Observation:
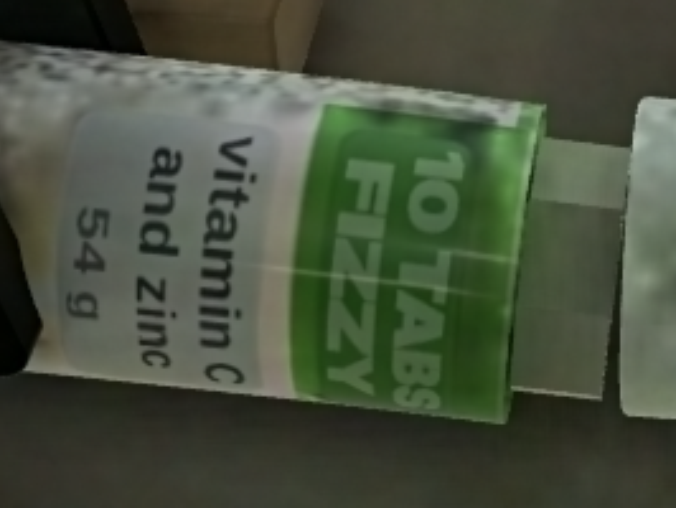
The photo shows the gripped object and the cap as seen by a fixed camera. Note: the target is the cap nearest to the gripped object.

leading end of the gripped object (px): x=616, y=276
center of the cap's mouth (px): x=633, y=256
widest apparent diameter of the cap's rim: 299 px
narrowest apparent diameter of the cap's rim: 17 px
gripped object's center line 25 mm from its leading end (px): x=338, y=244
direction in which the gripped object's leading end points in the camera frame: [0.99, 0.12, 0.10]
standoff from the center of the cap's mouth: 2 mm
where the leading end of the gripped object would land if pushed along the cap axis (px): x=633, y=277
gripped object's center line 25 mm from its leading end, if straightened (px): x=339, y=262
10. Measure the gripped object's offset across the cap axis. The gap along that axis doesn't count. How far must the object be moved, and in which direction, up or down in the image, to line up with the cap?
2 mm up
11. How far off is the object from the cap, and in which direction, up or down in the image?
2 mm down
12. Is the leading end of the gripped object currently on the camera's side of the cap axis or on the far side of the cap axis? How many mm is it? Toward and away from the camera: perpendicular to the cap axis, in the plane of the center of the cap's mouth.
Unclear from this view: somewhere between 8 mm to the camera's side and 11 mm to the far side. I'd look again from closer, or from another side.
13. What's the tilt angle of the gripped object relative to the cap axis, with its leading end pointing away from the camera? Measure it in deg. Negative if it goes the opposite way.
+3
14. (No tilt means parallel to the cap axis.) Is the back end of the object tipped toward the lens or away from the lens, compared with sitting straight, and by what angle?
Toward the lens, 3°
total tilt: 5 deg
